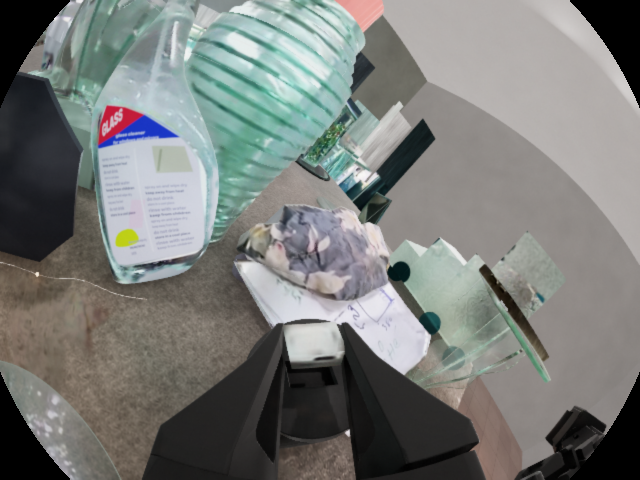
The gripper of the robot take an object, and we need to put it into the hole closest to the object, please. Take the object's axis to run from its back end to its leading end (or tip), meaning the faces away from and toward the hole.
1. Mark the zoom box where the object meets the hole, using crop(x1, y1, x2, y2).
crop(250, 300, 370, 420)
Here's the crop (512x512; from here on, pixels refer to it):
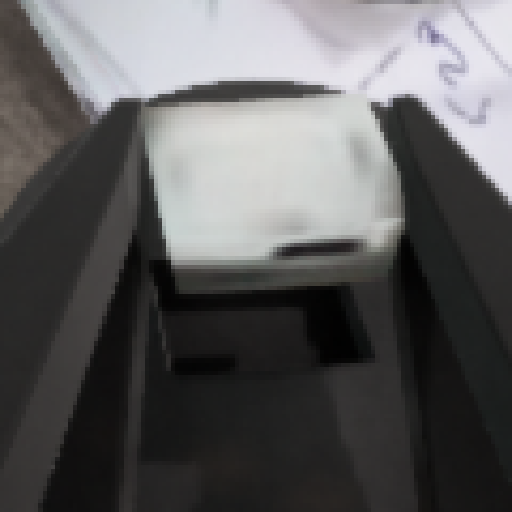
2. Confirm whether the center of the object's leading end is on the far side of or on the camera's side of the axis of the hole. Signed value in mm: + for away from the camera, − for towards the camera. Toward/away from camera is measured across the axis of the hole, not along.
+3
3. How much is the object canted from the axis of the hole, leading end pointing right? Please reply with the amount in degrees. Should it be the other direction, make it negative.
0
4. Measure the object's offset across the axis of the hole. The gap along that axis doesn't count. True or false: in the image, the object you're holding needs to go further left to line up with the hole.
True
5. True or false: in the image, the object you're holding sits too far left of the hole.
False
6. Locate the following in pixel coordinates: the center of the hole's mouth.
(258, 311)
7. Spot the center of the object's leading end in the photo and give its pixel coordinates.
(271, 229)
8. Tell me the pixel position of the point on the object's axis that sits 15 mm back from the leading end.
(272, 172)
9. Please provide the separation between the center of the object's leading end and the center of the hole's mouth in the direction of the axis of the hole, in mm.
21 mm
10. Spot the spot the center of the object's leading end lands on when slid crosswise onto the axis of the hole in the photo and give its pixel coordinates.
(256, 249)
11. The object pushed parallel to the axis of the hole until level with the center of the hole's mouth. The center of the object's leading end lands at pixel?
(271, 293)
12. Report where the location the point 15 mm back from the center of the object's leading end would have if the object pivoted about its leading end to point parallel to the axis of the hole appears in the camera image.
(271, 169)
